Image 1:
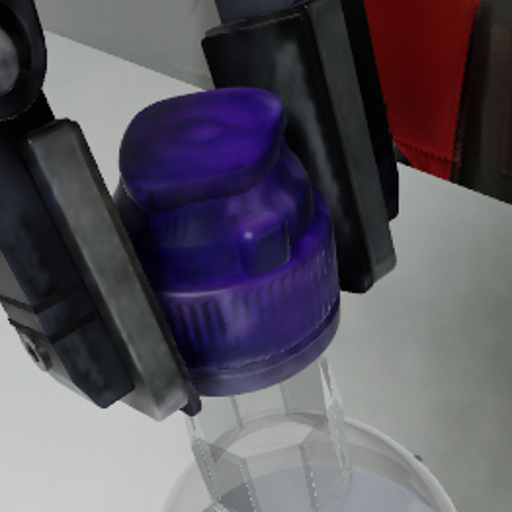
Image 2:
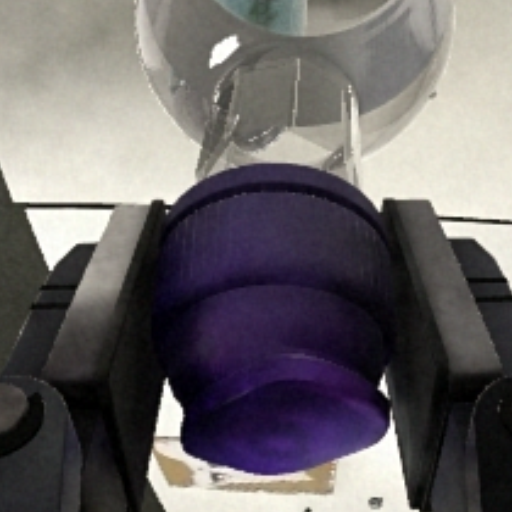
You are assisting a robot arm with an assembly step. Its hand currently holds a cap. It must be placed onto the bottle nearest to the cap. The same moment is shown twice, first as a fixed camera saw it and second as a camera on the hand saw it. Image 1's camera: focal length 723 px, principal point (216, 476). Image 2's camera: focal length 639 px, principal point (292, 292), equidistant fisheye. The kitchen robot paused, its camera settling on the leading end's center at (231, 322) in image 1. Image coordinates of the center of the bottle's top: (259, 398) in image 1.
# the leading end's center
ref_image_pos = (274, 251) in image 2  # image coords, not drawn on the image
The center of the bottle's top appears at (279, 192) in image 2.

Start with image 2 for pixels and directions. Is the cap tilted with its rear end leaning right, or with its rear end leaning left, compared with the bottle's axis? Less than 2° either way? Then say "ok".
right
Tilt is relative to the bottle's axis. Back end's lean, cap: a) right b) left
a
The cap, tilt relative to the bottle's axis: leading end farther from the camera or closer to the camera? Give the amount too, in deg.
1° farther
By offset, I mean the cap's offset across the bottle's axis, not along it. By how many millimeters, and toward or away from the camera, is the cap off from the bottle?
2.6 mm toward the camera.
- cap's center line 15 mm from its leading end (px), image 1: (213, 232)
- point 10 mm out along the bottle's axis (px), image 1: (248, 354)
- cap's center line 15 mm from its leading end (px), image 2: (274, 340)
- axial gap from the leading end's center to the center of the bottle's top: 1.49 cm
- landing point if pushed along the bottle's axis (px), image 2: (280, 180)
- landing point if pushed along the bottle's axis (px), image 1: (249, 390)
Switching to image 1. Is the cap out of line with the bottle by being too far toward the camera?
No
